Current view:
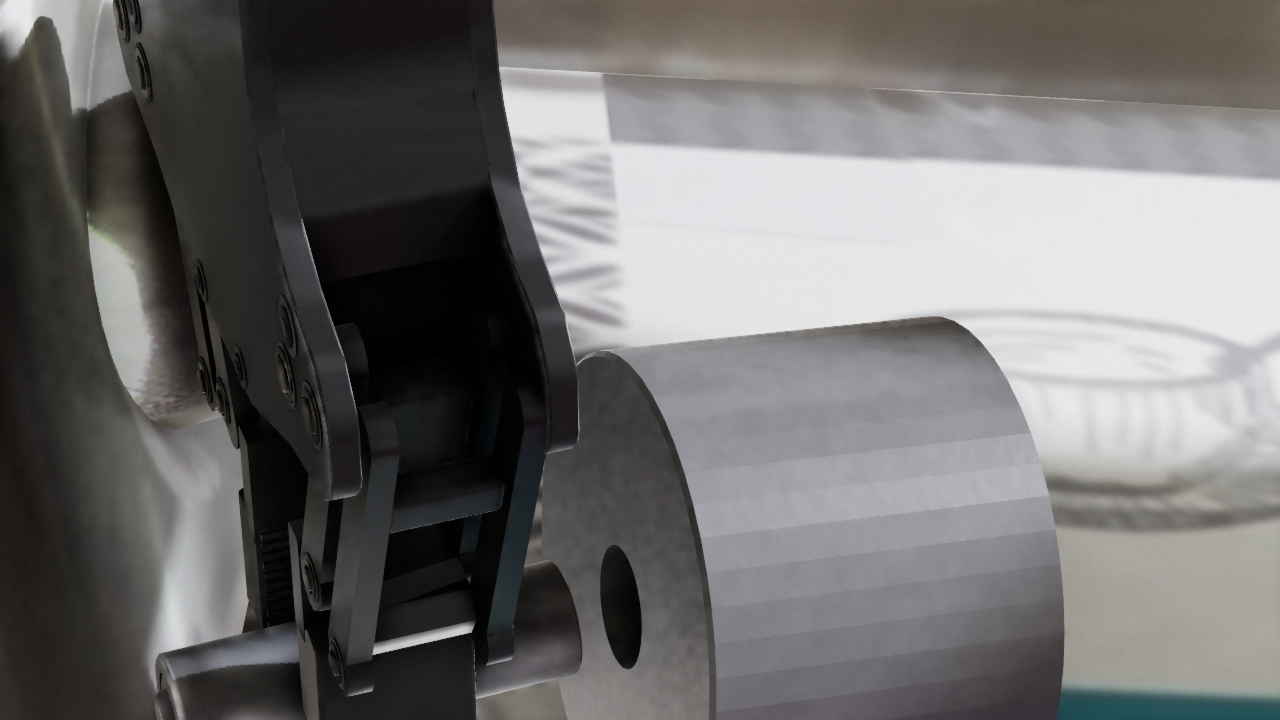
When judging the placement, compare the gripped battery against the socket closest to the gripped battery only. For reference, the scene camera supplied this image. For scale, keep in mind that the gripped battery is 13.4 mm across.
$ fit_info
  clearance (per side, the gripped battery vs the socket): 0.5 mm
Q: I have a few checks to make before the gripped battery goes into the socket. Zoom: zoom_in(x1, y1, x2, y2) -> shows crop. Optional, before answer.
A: zoom_in(50, 70, 700, 720)
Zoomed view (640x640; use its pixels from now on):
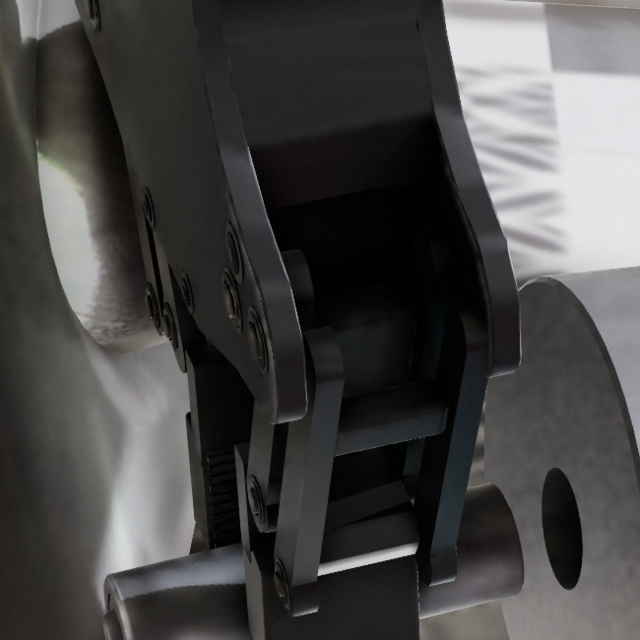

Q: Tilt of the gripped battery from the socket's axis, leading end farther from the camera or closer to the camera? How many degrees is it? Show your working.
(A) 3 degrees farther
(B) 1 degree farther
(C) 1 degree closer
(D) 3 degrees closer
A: Leading end at [506, 537]
30 mm back along its center line: [260, 598]
If it were straight, that would be at [257, 569]
The difference has a component of 3.1 px farther from the camera
At about 2.05 px/mm, that's 3.1 / 2.05 = 1.5 mm
Its rear end leans asin(1.5 / 30) = 3° that way, so its leading end points closer to the camera
Final answer: D

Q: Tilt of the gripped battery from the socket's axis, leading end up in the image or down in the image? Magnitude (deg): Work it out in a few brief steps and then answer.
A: Leading end at [506, 537]
30 mm back along its center line: [260, 598]
If it were straight, that would be at [257, 569]
The difference has a component of 29.1 px down in the image
At about 8.76 px/mm, that's 29.1 / 8.76 = 3.3 mm
Its rear end leans asin(3.3 / 30) = 6° that way, so its leading end points up in the image
Final answer: up, 6 degrees
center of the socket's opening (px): [561, 528]
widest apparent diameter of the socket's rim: 124 px
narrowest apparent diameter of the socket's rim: 38 px
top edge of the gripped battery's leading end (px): [493, 481]
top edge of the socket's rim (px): [554, 467]
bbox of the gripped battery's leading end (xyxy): [487, 482, 526, 593]
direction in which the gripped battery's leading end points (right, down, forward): [0.94, -0.21, 0.28]
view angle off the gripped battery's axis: 76 degrees
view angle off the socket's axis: 72 degrees
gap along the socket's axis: 6.9 mm
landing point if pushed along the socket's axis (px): [562, 530]
